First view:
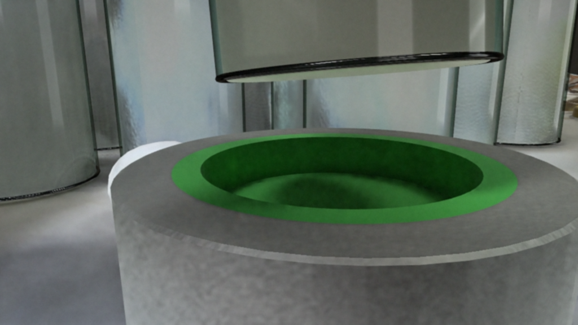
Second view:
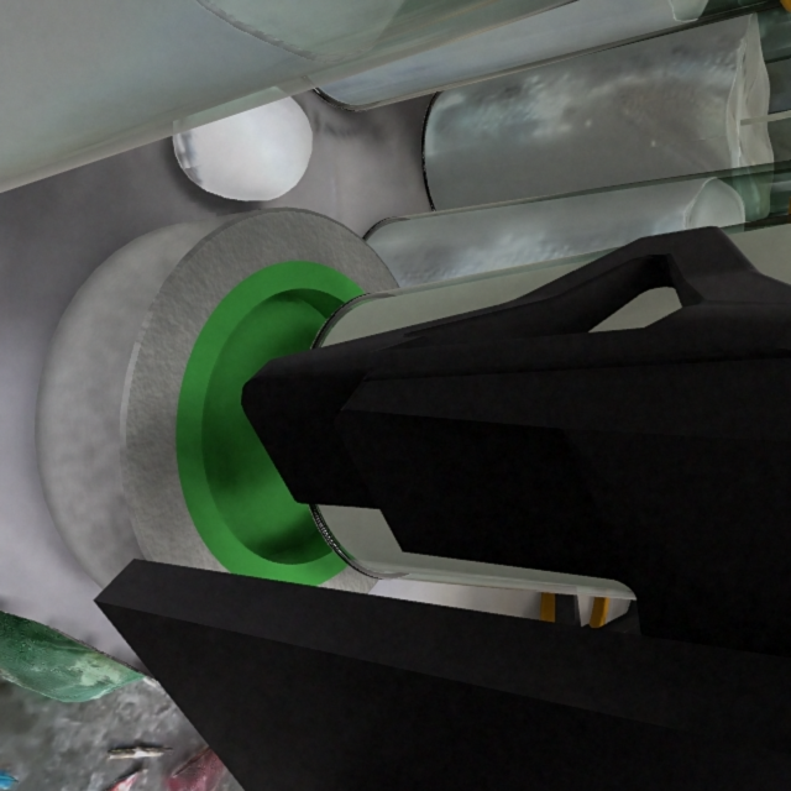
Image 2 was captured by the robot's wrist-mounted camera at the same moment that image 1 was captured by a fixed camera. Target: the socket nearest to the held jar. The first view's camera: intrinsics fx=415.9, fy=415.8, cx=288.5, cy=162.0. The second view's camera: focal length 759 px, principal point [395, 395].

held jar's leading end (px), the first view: [352, 73]
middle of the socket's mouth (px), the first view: [336, 161]
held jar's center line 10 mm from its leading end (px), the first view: [350, 34]
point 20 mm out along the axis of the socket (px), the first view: [338, 86]
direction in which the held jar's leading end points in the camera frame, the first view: [0.07, 0.98, 0.17]
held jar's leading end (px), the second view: [392, 434]
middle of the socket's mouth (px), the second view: [311, 426]
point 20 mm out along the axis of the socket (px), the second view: [370, 430]
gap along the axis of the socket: 23.1 mm
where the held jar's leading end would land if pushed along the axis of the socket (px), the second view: [323, 429]
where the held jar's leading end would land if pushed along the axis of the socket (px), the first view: [349, 159]
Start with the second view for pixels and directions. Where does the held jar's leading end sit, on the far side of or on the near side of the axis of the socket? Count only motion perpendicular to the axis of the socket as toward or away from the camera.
far side
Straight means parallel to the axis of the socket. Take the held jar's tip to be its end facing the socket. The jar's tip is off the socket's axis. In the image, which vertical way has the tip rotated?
Down
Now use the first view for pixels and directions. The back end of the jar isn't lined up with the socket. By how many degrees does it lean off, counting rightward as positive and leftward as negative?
-4°
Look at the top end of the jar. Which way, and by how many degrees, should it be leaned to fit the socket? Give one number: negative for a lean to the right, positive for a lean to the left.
-4°
